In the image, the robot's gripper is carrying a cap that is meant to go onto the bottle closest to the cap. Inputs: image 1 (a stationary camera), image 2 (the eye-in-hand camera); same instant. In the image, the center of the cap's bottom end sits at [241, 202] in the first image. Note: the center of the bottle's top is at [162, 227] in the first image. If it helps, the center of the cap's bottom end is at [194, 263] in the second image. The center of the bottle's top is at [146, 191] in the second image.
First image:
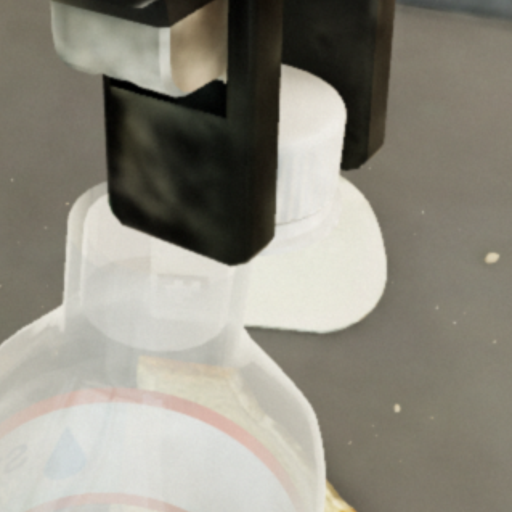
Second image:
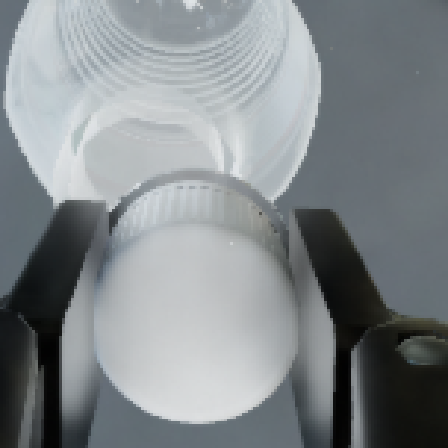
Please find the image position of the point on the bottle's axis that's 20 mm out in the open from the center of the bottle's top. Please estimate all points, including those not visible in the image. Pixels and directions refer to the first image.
[175, 107]
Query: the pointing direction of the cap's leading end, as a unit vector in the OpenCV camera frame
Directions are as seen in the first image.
[0.03, 0.86, 0.51]
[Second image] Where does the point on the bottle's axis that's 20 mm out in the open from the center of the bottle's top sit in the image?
[135, 264]
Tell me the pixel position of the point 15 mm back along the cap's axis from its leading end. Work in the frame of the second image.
[193, 320]
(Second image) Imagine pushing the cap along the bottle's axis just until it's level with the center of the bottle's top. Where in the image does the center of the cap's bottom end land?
[195, 246]
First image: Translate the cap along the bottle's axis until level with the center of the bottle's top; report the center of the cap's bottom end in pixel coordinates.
[237, 229]
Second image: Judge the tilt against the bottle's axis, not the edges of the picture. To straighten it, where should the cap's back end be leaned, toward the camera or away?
It should be leaned away from the camera.
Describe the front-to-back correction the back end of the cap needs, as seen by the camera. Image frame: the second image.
Leaning away from the camera
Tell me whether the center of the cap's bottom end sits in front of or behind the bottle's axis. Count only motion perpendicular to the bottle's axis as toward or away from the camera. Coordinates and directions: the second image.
Behind
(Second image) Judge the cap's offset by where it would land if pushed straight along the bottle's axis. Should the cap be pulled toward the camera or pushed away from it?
pulled
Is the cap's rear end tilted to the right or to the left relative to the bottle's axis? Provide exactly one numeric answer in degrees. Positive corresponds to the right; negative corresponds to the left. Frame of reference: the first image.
-3
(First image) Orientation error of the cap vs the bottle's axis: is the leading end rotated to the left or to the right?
Right
